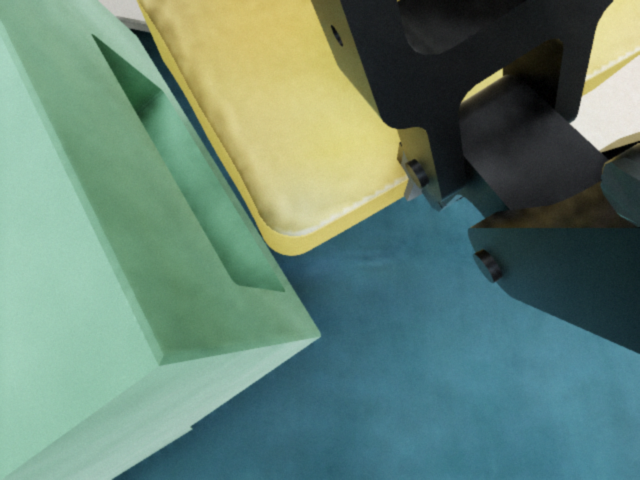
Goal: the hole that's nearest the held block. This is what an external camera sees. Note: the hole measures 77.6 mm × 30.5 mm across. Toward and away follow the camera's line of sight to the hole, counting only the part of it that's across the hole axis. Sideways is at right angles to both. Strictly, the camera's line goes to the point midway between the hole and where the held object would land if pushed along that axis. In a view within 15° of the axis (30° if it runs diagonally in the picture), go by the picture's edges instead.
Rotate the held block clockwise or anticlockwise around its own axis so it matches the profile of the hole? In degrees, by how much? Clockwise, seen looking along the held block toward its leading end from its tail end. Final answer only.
clockwise, 10 degrees

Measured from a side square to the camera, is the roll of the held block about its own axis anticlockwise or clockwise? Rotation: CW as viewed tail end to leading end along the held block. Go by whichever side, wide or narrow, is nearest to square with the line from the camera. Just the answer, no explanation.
clockwise

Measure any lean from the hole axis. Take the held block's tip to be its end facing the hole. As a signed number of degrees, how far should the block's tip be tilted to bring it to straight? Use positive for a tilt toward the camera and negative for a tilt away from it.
-14°

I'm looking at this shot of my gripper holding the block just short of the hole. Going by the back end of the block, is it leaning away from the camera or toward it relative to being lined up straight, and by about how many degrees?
Away from the camera, 14°

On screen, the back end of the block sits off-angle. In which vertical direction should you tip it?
Up

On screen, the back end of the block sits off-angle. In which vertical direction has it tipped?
Down

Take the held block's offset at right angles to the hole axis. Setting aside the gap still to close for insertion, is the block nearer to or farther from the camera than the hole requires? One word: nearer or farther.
nearer
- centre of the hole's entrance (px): x=190, y=165
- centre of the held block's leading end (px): x=204, y=130
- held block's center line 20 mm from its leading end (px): x=278, y=94
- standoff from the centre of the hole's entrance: 10.1 mm
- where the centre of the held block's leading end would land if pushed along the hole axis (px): x=172, y=156
